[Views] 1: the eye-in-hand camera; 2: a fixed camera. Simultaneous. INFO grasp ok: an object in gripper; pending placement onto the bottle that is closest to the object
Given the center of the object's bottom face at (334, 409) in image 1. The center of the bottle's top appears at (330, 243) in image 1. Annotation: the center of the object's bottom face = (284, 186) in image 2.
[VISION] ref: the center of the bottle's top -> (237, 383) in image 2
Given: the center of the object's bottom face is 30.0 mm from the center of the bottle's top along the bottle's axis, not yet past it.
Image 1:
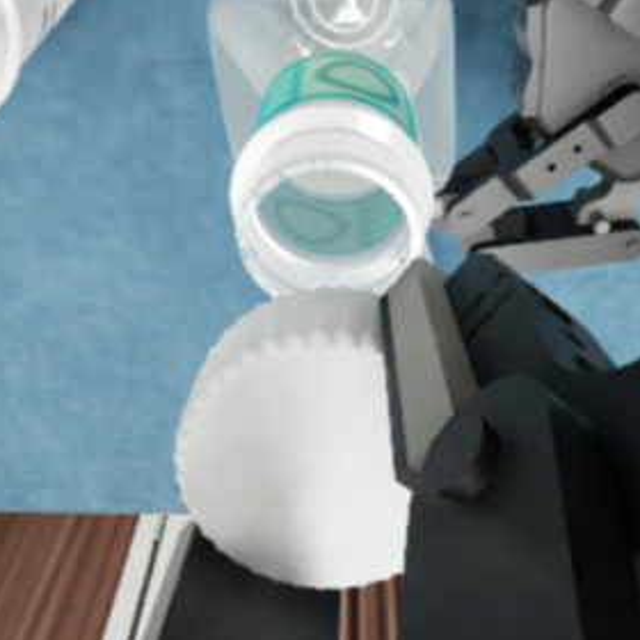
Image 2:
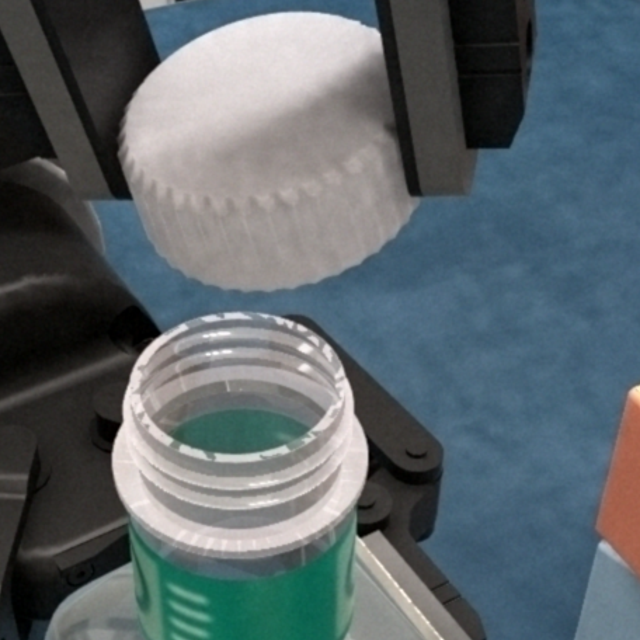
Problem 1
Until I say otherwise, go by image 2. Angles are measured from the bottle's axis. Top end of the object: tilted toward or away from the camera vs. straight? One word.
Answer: toward
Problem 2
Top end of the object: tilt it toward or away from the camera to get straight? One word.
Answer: away
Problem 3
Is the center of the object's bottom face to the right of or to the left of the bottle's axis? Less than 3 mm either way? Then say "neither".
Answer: right
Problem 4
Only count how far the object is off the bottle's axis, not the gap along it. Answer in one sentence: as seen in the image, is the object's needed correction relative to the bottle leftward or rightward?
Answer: Its needed correction is leftward.
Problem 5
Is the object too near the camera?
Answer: No
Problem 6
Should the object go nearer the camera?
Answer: Yes
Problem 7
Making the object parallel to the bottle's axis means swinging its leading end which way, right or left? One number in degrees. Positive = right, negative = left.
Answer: -12
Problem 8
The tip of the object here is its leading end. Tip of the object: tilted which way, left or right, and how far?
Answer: 12° to the right
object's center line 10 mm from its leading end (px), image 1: (331, 454)
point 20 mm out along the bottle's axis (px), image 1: (325, 317)
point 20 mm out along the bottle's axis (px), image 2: (233, 271)
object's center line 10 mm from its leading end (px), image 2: (267, 125)
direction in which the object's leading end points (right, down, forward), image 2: [0.23, 0.61, 0.76]
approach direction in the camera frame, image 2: [0.02, 0.70, 0.71]
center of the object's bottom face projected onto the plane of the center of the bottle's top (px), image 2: (284, 360)
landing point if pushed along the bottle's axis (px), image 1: (339, 282)
